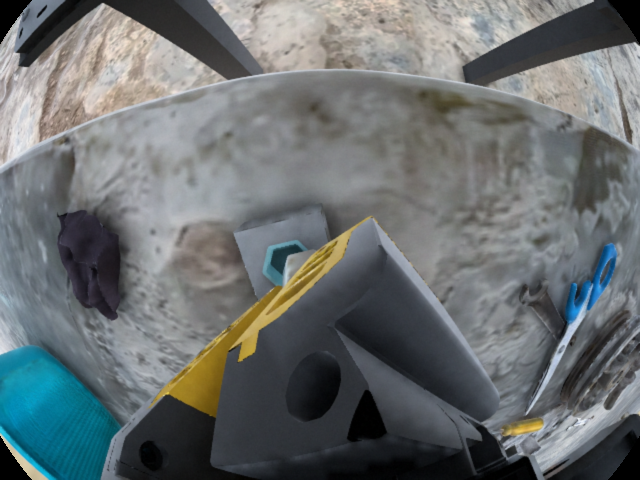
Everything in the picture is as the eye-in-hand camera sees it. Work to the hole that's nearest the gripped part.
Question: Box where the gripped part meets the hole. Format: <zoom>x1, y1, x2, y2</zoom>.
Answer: <zoom>200, 190, 370, 360</zoom>
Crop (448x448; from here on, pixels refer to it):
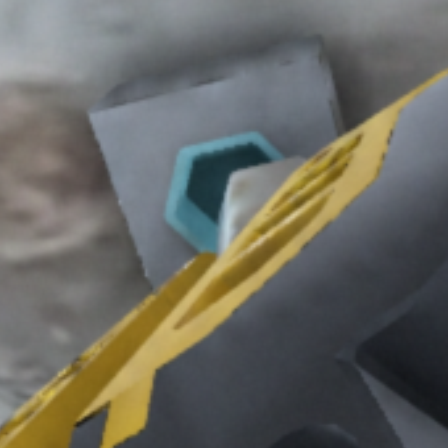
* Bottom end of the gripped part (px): (281, 208)
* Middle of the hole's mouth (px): (236, 203)
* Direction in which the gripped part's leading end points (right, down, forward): [-0.10, -0.58, 0.81]
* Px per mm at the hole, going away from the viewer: 5.8
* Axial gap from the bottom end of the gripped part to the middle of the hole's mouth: 5.2 mm
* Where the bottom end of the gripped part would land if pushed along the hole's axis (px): (283, 193)
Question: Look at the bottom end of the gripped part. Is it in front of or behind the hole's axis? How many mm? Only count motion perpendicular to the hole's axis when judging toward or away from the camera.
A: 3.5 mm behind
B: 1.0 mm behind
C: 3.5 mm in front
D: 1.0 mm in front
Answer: C
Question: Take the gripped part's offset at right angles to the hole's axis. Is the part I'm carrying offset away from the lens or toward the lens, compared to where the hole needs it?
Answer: It's offset toward the lens.
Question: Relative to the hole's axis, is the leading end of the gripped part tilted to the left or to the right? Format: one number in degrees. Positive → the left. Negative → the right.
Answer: 11
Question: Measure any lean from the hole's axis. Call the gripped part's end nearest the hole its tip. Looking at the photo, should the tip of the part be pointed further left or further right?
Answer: It should be pointed further right.
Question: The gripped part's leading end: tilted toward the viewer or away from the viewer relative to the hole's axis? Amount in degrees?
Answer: 15° toward
